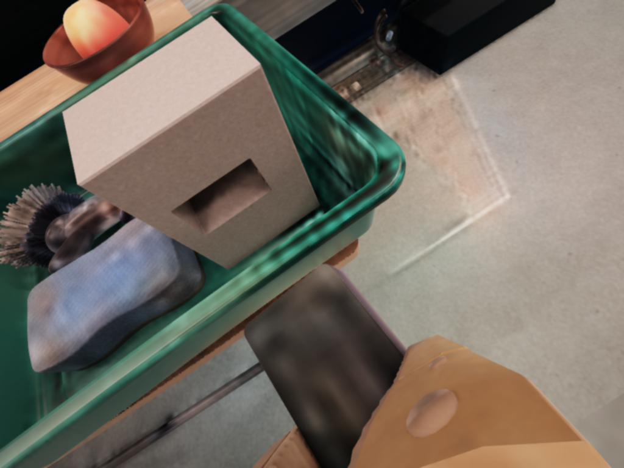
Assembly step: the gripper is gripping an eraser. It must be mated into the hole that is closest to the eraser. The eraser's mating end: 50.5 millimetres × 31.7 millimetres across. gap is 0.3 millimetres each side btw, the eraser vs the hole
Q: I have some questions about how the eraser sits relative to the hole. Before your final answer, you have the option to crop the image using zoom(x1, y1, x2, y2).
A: zoom(170, 108, 530, 468)
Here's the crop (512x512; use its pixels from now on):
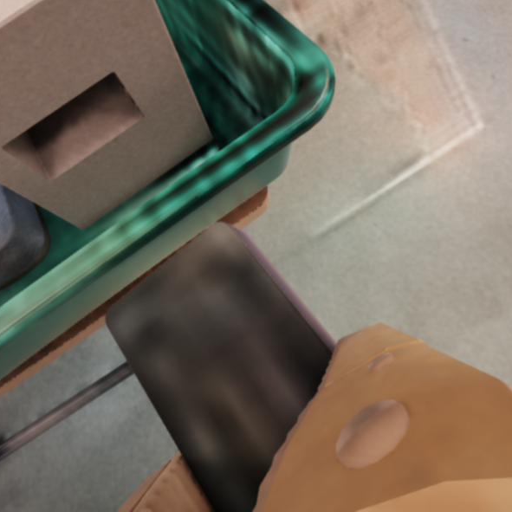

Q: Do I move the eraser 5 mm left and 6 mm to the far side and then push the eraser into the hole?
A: No. That move goes the wrong way. Swing the eraser's rear end 3° left and 7° to the near side, pivoting on its leading end. Turn it 9° clockwise, as seen from its rear end. Shift the eraser 5 mm left and 6 mm to the near side. Then push it straight in.

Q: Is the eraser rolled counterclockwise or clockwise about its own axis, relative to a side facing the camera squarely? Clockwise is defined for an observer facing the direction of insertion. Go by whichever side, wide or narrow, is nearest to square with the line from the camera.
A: Counterclockwise
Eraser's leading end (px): x=176, y=265
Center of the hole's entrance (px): x=79, y=130
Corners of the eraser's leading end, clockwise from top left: x=101, y=312, x=218, y=217, x=238, y=226, x=143, y=303
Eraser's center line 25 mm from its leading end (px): x=219, y=328
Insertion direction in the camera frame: [-0.53, -0.72, 0.46]
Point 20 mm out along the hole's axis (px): x=99, y=164
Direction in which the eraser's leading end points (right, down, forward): [-0.58, -0.74, 0.34]
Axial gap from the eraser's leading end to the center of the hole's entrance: 69 mm
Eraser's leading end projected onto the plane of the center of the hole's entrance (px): x=96, y=133
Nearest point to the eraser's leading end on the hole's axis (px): x=159, y=268
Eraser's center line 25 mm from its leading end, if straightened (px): x=215, y=330
